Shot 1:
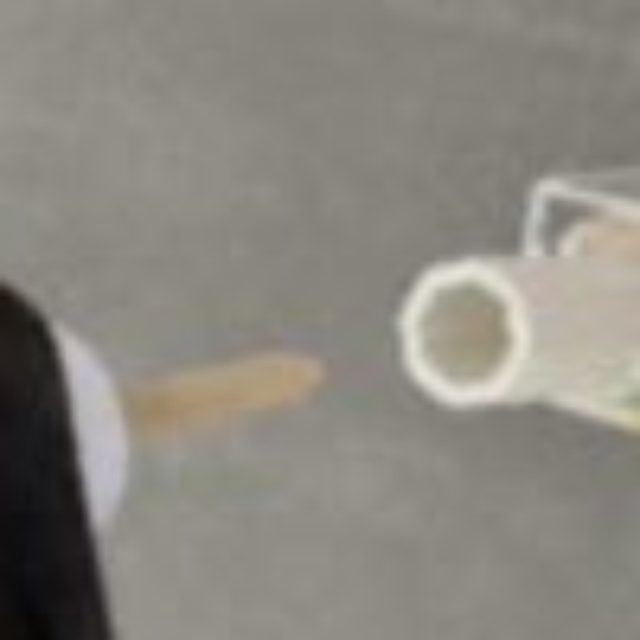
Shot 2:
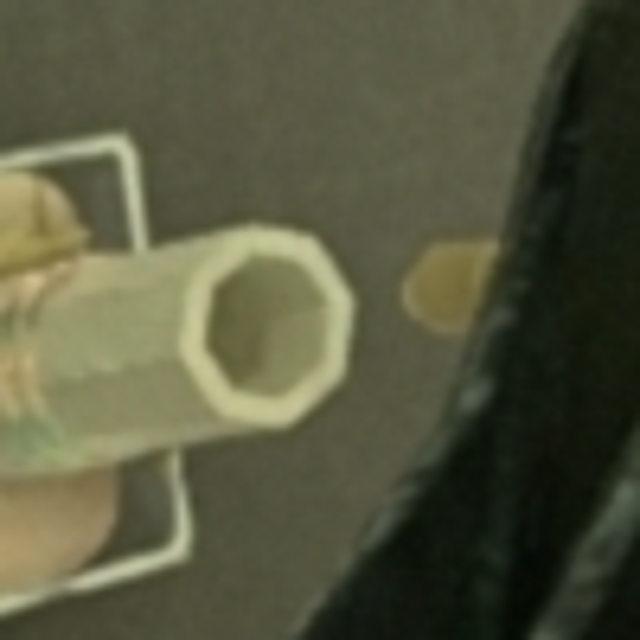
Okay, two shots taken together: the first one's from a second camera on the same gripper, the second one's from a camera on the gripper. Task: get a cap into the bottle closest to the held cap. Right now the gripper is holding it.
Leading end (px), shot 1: [307, 370]
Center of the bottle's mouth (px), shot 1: [464, 333]
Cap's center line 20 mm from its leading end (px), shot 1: [114, 416]
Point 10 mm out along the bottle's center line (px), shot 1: [384, 338]
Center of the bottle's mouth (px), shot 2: [268, 325]
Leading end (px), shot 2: [419, 295]
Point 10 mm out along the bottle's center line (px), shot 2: [365, 305]
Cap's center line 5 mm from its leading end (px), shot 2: [463, 285]
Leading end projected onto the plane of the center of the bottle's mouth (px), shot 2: [236, 332]
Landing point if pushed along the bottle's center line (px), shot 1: [458, 359]
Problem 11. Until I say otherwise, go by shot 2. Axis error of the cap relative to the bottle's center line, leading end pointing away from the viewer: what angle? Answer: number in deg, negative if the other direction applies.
6
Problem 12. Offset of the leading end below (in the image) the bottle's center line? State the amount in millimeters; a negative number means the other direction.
0.0
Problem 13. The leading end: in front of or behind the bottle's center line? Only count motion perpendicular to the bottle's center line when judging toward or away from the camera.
In front
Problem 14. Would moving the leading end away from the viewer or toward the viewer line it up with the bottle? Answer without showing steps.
Away
